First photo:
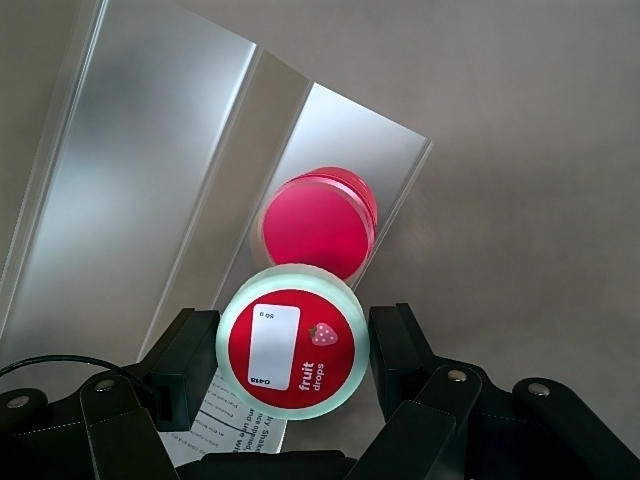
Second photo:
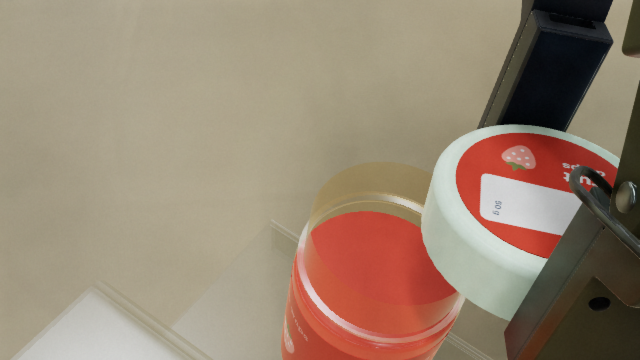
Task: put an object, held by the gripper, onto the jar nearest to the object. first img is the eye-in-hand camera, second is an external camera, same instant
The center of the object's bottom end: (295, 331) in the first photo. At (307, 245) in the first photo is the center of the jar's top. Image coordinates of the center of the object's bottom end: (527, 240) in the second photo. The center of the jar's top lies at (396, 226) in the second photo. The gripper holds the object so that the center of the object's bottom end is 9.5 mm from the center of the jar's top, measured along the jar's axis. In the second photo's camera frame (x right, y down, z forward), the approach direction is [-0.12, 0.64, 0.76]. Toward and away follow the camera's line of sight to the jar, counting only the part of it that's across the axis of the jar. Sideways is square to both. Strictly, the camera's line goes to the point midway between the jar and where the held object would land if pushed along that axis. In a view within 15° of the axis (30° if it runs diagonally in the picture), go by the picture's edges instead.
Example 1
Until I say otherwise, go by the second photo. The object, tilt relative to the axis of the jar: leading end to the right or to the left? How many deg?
right, 7°
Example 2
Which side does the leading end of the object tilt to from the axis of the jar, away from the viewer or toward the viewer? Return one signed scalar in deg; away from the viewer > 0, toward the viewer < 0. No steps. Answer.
-5
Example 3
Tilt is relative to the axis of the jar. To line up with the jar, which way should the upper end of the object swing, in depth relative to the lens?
Toward the lens
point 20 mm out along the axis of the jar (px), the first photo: (298, 259)
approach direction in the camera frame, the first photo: [0.13, -0.23, 0.96]
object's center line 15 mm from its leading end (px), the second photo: (545, 198)
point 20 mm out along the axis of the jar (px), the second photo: (413, 180)
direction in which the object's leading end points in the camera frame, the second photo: [-0.07, 0.74, 0.67]
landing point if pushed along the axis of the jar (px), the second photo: (514, 260)
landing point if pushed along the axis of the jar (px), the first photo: (299, 321)
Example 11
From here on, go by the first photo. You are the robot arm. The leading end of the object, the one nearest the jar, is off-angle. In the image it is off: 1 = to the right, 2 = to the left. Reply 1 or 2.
2
